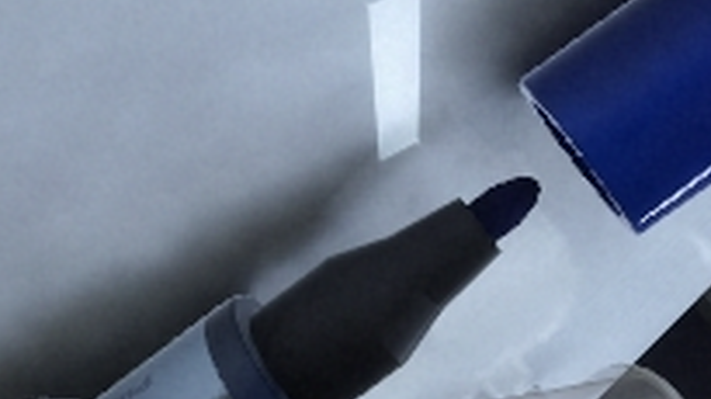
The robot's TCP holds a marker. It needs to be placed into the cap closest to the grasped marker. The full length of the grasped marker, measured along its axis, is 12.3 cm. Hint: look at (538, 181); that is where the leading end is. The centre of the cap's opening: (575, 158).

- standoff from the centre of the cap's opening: 3.9 mm

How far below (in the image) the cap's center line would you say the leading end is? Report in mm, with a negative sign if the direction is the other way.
-0.3
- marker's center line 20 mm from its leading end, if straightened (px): (375, 297)

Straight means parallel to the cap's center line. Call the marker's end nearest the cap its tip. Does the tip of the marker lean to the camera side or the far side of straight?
It leans to the far side, by 4.6°.

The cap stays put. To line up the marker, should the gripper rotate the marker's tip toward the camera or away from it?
Rotate the tip 4.6° toward the camera.
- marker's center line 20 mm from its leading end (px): (375, 302)
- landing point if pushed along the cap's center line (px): (572, 157)

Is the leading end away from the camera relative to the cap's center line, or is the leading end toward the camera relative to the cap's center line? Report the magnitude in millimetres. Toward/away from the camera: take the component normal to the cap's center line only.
Can't tell exactly from this view: somewhere between 4.0 mm toward and 18.0 mm away. I'd look again from closer, or from another side.
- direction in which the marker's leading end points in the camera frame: [0.79, -0.61, -0.08]
